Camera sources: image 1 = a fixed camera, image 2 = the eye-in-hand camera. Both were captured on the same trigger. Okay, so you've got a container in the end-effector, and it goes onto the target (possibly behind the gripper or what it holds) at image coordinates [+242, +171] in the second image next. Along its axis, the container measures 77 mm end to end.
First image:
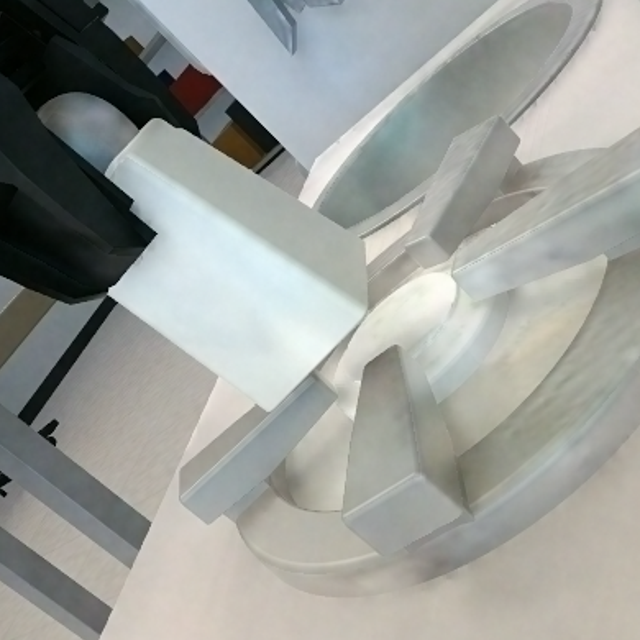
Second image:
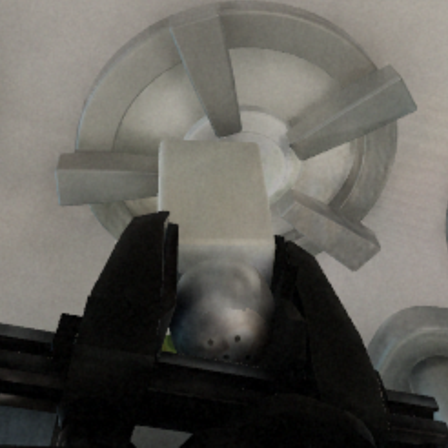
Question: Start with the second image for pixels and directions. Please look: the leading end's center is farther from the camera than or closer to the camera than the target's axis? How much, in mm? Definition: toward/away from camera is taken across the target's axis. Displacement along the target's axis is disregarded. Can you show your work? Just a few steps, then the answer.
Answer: The second image: leading end at [207, 184], target at [242, 171]
The first image: leading end at [318, 324], target at [395, 324]
Let g be the gap along the axis, d the offset away from the second image's camera, and s the offset to the right in the second image
s ≈ -13.7 mm
In the second image it looks 2.2 mm out along the axis: 0.6 g + 0.8 d + 0.04 s = 2.2
In the first image it looks 12.1 mm out along the axis: 0.91 g - 0.06 d + 0.4 s = 12.1
Solving: g = 18.6 mm, d = -10.5 mm
Answer: closer, 10.5 mm
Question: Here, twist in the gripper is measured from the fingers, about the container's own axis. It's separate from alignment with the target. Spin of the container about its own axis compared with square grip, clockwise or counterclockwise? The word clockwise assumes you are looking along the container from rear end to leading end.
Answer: counterclockwise
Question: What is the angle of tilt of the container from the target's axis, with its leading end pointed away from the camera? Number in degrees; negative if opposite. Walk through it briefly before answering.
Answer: Leading end at [207, 184]
50 mm back along its center line: [213, 275]
If it were straight, that would be at [218, 297]
The difference has a component of 20.8 px closer to the camera
At about 2.6 px/mm, that's 20.8 / 2.6 = 8.0 mm
Its rear end leans asin(8.0 / 50) = 9° that way, so its leading end points farther from the camera
Answer: 9
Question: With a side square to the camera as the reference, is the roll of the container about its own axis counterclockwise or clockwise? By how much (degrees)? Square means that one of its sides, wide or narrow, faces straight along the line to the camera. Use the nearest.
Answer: clockwise, 7°
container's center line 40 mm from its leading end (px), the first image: [174, 227]
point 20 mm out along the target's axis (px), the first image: [341, 271]
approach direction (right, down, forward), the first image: [0.72, 0.65, 0.23]
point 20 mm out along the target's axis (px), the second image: [248, 204]
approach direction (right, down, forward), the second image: [-0.10, -0.48, 0.87]
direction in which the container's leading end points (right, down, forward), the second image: [-0.08, -0.33, 0.94]
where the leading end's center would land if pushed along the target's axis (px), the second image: [204, 155]
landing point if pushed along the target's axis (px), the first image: [372, 375]
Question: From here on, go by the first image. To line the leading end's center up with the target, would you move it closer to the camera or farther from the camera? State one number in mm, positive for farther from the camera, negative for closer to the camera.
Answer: 11.6
